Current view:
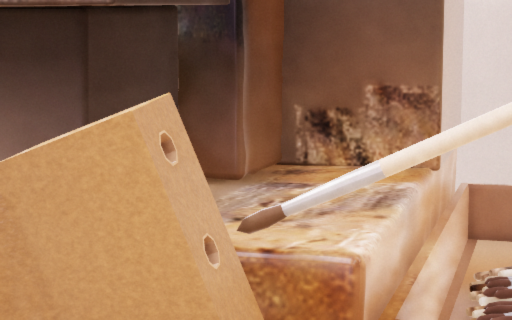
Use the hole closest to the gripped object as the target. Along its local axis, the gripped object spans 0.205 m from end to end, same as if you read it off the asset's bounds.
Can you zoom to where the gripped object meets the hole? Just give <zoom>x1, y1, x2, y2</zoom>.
<zoom>190, 170, 310, 290</zoom>
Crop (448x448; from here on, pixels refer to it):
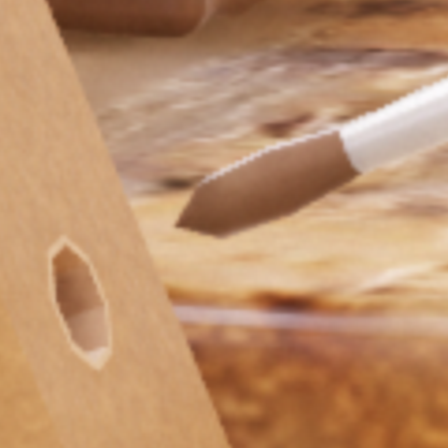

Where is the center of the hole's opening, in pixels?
[80, 302]

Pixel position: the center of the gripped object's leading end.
[172, 226]

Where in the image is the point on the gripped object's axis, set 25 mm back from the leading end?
[423, 120]

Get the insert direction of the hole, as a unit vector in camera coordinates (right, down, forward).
[-0.90, 0.32, 0.30]

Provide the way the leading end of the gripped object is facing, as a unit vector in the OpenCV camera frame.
[-0.87, 0.39, 0.29]

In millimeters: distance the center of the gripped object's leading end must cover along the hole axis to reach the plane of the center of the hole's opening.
10 mm

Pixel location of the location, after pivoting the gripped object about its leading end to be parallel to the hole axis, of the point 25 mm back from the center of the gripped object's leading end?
[431, 140]

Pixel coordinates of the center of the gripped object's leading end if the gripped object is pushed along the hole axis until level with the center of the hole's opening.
[77, 258]

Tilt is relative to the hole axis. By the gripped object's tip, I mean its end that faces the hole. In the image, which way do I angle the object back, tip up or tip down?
Tip up

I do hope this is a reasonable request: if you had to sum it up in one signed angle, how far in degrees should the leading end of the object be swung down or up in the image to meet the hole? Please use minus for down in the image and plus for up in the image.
+4.3°

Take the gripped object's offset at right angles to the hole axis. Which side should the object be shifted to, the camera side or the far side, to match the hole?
The camera side, 2 mm.

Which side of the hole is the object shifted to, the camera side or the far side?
The far side, 2 mm.
